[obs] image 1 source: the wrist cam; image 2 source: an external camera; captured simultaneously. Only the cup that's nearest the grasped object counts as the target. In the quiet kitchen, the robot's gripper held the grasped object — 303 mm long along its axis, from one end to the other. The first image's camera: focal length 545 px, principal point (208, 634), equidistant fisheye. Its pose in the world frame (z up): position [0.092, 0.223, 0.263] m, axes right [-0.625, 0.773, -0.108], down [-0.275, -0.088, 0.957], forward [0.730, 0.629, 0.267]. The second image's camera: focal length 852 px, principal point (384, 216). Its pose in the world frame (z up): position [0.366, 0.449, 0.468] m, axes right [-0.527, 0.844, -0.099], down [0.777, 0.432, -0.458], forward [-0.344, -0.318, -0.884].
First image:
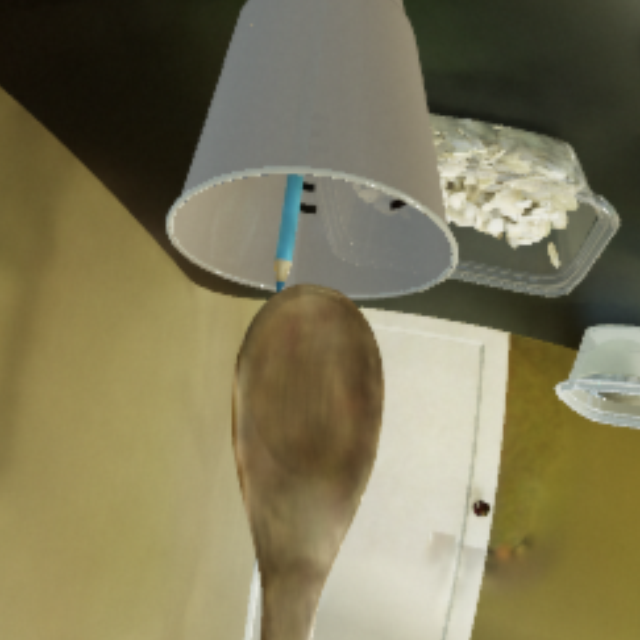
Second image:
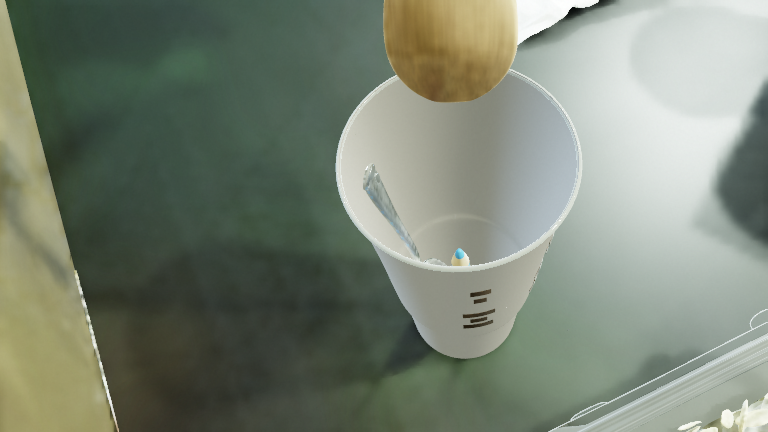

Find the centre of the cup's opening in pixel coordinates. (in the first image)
(311, 247)

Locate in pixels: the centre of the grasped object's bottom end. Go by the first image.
(318, 288)

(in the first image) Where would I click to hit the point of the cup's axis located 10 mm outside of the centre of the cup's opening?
(309, 272)

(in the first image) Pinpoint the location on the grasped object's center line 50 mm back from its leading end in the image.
(310, 437)

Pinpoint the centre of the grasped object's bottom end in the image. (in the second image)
(453, 98)

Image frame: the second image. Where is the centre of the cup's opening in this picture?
(456, 157)

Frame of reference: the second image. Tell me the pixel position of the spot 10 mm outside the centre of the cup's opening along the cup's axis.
(456, 144)

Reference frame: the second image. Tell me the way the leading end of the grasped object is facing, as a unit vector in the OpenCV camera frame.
[0.09, 0.57, 0.81]

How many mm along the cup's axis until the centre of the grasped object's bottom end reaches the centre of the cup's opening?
21 mm

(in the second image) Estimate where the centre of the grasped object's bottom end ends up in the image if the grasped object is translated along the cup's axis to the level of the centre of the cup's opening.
(454, 128)

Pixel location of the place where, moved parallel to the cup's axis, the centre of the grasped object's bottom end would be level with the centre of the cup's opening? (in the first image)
(323, 231)

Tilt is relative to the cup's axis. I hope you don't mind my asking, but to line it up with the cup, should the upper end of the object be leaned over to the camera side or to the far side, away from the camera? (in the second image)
Camera side

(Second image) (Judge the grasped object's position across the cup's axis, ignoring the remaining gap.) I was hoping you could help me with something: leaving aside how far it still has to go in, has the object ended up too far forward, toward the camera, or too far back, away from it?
back

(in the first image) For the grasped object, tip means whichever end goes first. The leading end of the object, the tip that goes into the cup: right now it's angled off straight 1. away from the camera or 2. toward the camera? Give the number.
1

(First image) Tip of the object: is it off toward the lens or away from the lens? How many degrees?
Away from the lens, 7°
